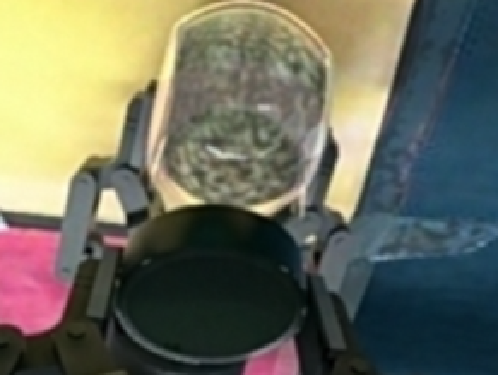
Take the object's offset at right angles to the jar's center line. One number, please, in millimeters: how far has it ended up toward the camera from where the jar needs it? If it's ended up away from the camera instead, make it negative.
-9.7 mm

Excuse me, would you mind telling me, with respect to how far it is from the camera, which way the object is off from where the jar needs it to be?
Too far from the camera

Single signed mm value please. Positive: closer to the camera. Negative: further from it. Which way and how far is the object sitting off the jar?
-9.7

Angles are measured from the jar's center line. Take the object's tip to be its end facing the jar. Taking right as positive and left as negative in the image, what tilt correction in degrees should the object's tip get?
5°

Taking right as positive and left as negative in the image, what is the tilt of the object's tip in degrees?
-5°

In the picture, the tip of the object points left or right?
left

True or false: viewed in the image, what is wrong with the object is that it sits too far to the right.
False

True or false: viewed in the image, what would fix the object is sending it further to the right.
True

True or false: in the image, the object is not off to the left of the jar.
False

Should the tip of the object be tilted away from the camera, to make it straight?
No
